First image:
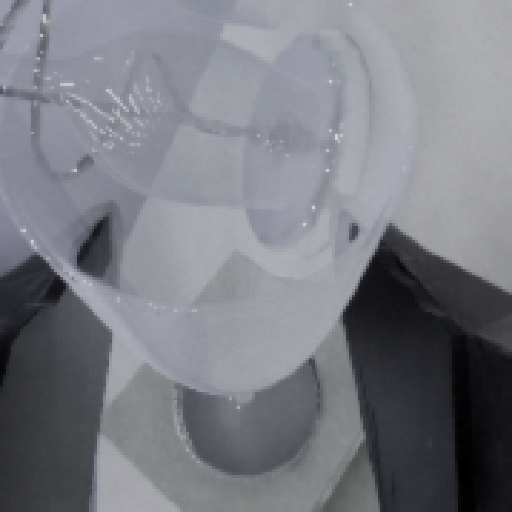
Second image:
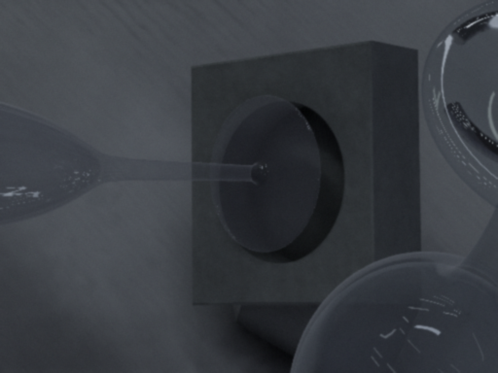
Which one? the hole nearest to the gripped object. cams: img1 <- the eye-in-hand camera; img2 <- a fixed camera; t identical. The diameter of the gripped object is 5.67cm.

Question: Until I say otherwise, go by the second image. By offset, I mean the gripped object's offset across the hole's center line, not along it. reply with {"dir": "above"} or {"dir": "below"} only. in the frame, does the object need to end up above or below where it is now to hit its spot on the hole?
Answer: {"dir": "below"}
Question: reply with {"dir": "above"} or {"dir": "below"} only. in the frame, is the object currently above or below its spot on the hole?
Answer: {"dir": "above"}
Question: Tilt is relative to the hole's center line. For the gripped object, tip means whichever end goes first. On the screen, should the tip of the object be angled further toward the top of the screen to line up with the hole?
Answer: No
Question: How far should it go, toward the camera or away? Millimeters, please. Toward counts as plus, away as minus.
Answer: +2.6 mm
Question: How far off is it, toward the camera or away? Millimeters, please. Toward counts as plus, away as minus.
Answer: -2.6 mm
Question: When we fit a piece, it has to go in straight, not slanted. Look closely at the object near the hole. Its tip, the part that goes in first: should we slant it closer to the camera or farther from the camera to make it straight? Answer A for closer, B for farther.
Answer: B
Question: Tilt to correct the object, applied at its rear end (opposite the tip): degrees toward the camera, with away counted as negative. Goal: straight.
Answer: 5.3°
